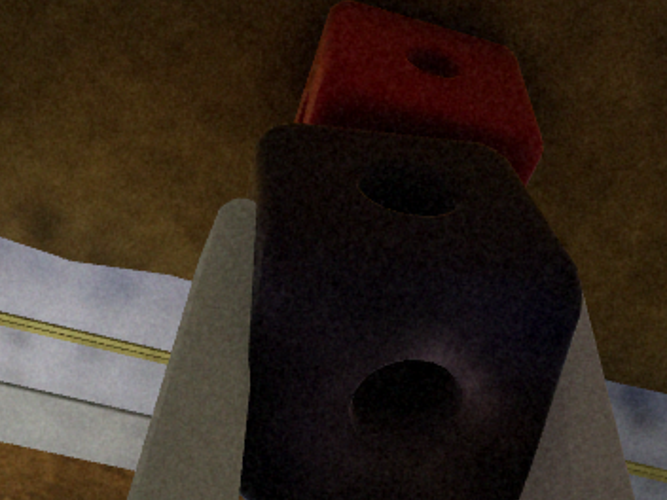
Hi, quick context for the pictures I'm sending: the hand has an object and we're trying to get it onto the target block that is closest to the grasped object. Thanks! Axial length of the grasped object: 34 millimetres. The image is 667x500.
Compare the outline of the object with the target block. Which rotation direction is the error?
Counterclockwise
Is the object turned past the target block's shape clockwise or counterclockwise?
counterclockwise
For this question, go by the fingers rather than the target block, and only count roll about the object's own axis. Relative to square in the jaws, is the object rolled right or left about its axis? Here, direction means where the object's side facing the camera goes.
Left
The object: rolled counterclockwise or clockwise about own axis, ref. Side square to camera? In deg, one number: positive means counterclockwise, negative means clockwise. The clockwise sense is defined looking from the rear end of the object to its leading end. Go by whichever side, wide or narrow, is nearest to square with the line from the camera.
-23
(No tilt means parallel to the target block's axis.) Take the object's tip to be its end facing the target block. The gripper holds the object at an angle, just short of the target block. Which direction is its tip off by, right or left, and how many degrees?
Left, 10 degrees
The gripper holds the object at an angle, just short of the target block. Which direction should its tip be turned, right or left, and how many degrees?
Right, 10 degrees
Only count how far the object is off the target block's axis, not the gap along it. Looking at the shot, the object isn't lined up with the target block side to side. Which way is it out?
Left
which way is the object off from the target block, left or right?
left
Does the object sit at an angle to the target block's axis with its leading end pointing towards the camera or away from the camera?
Away
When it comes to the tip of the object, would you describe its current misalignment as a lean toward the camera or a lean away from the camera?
Away
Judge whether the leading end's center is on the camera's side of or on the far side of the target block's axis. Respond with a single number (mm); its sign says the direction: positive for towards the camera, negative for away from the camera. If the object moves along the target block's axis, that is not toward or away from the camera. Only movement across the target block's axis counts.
-0.8
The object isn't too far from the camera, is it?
Yes, it is.
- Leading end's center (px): [360, 234]
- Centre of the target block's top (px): [399, 209]
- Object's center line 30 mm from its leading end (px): [399, 380]
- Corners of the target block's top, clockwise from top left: [324, 87], [545, 149], [465, 314], [267, 263]
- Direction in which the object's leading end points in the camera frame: [-0.12, -0.38, 0.92]
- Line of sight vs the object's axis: 33°
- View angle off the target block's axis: 36°
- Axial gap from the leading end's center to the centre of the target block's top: 5.1 mm
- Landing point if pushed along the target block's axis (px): [362, 212]
